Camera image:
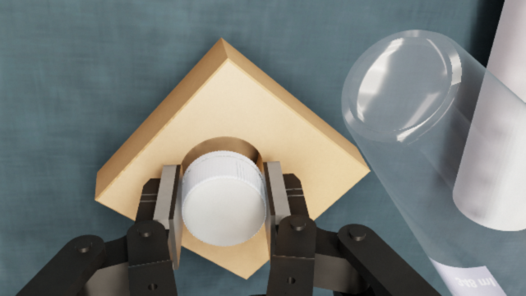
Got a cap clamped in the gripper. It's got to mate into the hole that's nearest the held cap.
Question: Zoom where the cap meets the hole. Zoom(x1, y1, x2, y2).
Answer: zoom(160, 110, 300, 250)
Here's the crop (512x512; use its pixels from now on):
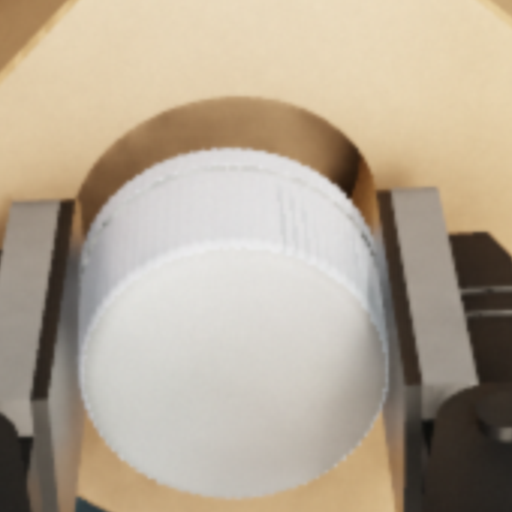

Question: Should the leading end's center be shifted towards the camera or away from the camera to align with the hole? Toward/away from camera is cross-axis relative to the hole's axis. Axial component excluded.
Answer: towards

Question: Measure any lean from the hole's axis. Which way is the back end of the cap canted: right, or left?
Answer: It's canted left.

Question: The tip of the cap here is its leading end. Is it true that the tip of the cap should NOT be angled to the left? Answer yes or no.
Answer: no

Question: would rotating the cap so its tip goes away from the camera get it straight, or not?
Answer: no

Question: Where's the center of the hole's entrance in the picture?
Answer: [226, 226]

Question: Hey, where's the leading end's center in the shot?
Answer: [230, 279]

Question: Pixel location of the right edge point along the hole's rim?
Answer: [377, 193]

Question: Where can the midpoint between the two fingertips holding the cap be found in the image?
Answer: [230, 299]

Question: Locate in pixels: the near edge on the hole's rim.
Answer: [198, 100]

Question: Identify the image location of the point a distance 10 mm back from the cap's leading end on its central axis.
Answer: [229, 330]

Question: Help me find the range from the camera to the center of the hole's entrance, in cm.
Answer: 22.1 cm

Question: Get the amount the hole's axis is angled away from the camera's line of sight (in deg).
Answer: 37

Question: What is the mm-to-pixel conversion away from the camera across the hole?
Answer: 7.3

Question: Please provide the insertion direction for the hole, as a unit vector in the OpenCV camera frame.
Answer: [-0.19, -0.56, 0.81]

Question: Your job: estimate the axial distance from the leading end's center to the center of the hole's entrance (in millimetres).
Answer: 6.3

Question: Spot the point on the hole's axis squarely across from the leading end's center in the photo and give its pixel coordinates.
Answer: [234, 262]

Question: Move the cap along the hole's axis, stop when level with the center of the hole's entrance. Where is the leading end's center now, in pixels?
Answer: [222, 243]

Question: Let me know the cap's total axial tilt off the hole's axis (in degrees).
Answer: 10
